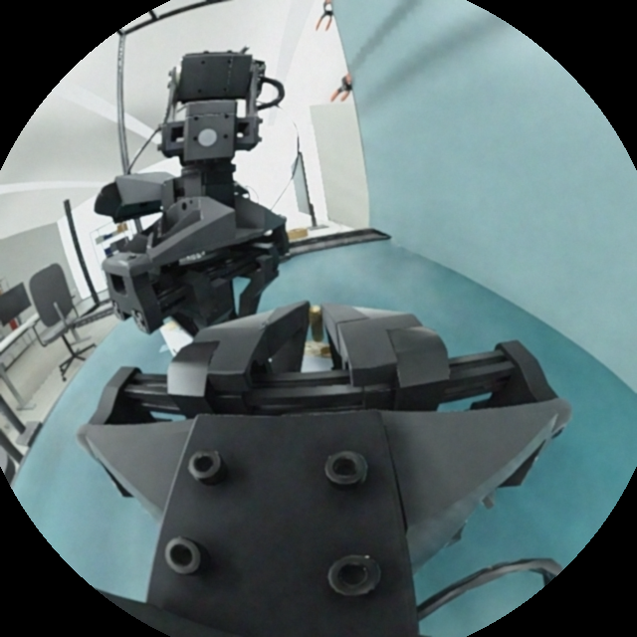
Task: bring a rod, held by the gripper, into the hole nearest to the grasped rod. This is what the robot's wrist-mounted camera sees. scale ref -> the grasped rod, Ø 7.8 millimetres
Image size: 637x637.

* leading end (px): [318, 339]
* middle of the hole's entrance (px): [326, 350]
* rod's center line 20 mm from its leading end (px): [315, 315]
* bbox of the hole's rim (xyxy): [320, 346, 332, 354]
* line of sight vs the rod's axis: 46.4 deg
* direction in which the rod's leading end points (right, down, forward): [0.09, 0.78, 0.62]
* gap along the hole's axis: 7.1 mm
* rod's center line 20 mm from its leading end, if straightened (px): [313, 312]
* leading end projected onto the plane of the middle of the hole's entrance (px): [320, 348]
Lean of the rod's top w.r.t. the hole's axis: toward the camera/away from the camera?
toward
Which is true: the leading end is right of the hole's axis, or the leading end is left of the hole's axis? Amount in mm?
left, 3.8 mm
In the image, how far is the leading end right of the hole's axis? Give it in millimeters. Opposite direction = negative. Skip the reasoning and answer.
-3.8
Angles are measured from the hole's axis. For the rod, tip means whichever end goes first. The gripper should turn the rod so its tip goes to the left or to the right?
So the tip goes to the right.
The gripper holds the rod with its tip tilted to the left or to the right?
The tip is tilted to the left.
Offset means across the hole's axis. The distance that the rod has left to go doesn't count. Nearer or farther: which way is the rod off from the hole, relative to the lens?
Farther
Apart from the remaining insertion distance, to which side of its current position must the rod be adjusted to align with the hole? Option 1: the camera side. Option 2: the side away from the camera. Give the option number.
1
